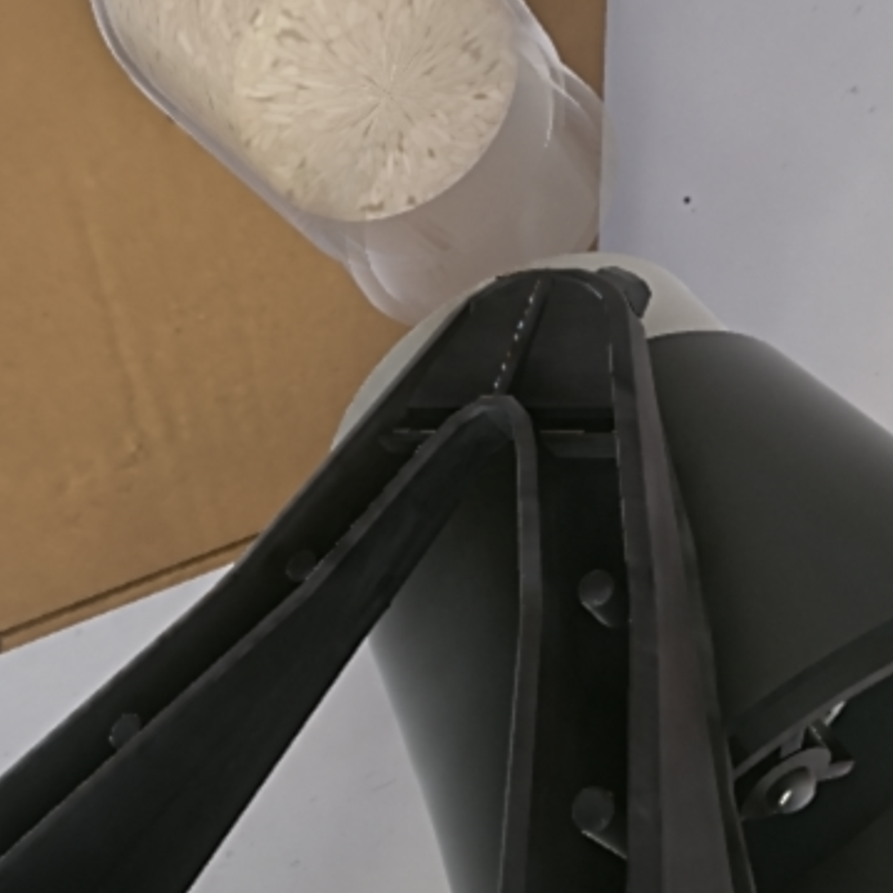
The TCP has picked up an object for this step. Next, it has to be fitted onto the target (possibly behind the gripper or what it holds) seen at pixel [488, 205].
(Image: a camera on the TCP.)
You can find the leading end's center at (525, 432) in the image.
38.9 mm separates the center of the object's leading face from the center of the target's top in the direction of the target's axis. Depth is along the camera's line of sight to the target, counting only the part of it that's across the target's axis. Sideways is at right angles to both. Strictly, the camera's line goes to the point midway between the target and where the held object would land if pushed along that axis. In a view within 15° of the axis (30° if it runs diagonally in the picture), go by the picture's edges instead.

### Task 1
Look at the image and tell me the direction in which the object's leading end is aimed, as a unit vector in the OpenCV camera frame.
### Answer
[-0.48, -0.61, 0.64]
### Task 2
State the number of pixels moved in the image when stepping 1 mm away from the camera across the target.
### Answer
5.7
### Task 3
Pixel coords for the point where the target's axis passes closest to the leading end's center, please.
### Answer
(645, 380)
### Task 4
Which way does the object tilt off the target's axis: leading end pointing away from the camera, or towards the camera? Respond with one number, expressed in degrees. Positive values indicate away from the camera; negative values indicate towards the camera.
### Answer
-1
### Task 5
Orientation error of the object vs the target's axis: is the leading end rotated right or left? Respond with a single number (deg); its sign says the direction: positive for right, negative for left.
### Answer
1
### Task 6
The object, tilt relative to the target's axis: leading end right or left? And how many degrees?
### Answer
Right, 1°
